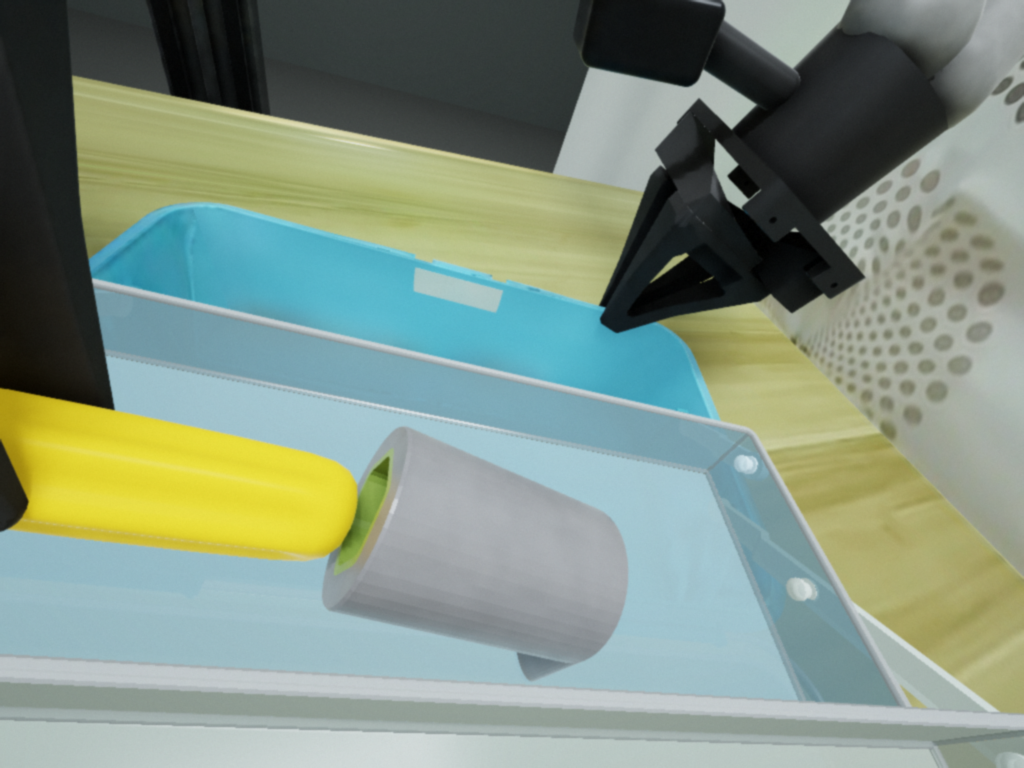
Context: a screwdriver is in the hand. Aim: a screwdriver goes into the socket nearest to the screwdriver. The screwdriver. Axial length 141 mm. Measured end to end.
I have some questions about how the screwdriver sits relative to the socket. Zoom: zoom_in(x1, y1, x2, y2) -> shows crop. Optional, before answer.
zoom_in(0, 318, 450, 768)
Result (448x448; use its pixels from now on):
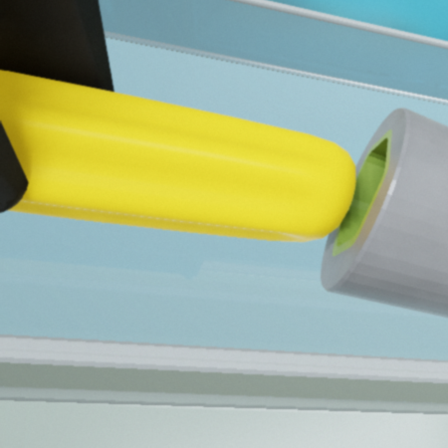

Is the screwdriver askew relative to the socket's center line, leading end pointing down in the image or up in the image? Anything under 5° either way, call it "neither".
up

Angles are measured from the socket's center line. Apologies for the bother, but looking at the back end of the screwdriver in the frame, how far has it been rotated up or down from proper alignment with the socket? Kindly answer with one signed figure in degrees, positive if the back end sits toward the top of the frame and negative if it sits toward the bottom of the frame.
-8°

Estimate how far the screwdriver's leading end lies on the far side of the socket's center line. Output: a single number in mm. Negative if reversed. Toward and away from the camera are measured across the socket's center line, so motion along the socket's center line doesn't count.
4.3

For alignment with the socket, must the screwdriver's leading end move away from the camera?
no

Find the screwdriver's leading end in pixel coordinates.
x=350, y=195

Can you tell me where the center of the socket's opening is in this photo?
x=362, y=190

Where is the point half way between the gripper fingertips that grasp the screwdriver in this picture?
x=26, y=167

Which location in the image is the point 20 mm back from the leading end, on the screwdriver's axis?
x=226, y=175

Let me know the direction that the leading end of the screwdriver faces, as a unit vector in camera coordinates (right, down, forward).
[0.85, 0.30, 0.43]

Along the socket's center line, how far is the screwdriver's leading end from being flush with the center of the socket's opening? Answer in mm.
0.8 mm

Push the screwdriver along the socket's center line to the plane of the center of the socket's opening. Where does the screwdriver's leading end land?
x=354, y=197
